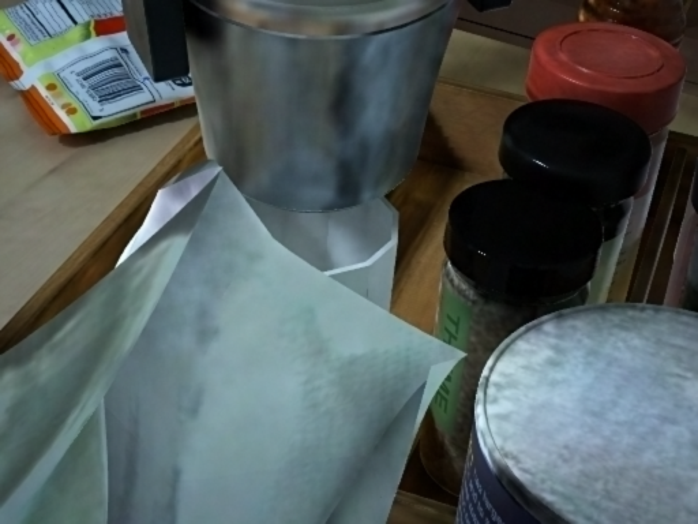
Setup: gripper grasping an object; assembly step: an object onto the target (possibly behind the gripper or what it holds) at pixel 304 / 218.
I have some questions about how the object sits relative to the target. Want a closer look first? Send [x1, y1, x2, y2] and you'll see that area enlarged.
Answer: [40, 0, 460, 420]
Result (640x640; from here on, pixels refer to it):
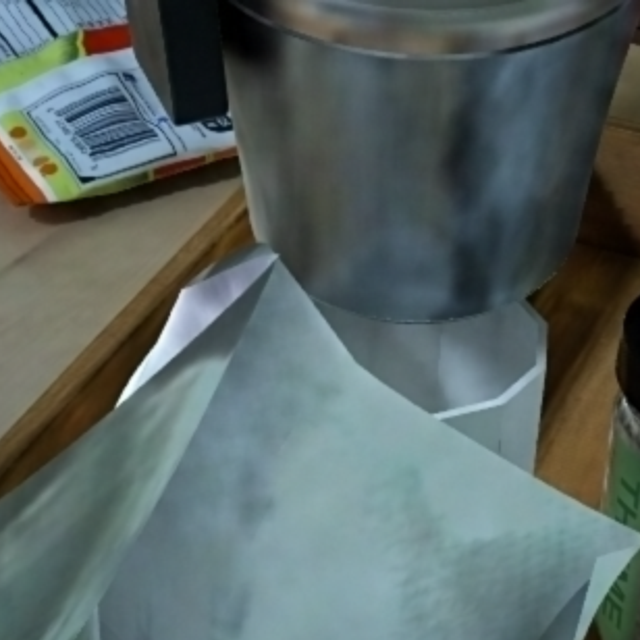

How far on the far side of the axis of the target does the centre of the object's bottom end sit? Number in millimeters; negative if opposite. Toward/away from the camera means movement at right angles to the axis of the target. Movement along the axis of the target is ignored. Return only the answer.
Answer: 15.1

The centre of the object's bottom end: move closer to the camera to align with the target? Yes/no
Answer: Yes

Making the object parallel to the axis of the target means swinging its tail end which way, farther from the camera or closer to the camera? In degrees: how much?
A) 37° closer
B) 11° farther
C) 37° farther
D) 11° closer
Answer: B
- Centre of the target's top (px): [403, 332]
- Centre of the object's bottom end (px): [415, 209]
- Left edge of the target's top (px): [254, 322]
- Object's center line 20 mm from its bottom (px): [418, 102]
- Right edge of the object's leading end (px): [579, 217]
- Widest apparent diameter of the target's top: 292 px
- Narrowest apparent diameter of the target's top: 164 px
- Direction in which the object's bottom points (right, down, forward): [-0.04, 0.68, 0.73]
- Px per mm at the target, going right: 6.9
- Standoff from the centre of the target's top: 11.6 mm
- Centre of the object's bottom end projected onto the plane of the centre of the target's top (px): [410, 276]
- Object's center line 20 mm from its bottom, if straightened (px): [423, 87]
